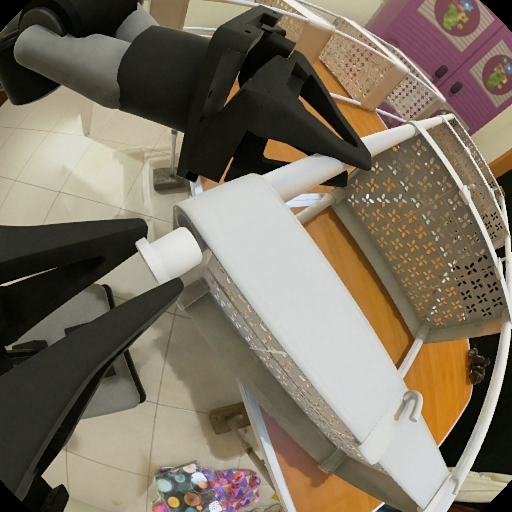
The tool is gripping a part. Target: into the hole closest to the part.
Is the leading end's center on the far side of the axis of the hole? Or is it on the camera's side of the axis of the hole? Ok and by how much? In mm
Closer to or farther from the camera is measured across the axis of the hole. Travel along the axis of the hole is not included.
Camera's side, 8 mm

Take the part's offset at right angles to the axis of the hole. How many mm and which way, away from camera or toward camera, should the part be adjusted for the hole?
8 mm away from the camera.

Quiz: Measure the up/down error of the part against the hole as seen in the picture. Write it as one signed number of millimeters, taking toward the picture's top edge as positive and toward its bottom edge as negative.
-4 mm

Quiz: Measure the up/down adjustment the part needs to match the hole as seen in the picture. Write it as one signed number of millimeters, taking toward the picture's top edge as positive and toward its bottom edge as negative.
+4 mm
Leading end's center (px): (192, 243)
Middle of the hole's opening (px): (187, 231)
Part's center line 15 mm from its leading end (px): (151, 268)
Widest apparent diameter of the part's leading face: 40 px
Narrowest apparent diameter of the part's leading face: 9 px
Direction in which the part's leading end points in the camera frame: [0.75, -0.50, 0.42]
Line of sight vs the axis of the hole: 75°
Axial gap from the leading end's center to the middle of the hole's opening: 3 mm
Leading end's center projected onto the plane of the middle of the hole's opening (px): (199, 239)
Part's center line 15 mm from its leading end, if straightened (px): (151, 268)
